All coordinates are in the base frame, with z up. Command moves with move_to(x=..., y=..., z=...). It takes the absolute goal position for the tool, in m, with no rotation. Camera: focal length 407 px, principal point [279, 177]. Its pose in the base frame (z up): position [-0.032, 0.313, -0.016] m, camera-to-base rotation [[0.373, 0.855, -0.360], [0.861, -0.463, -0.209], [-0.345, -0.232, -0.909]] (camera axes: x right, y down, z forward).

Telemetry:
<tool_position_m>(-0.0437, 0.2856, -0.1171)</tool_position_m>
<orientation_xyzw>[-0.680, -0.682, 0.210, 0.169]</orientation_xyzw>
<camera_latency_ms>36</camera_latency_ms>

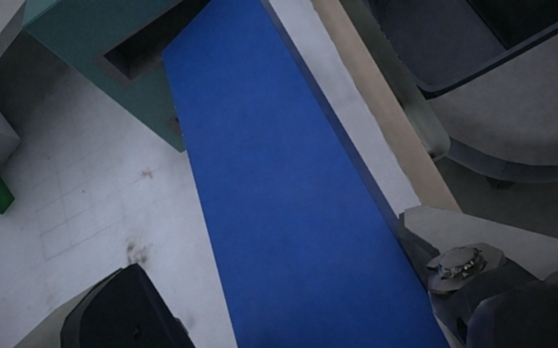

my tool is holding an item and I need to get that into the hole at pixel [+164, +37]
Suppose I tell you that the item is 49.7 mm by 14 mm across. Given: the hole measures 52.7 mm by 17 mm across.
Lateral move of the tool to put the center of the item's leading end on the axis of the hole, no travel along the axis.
move_to(x=-0.0451, y=0.2649, z=-0.1122)
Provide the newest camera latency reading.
36 ms
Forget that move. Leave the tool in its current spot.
move_to(x=-0.0437, y=0.2856, z=-0.1171)
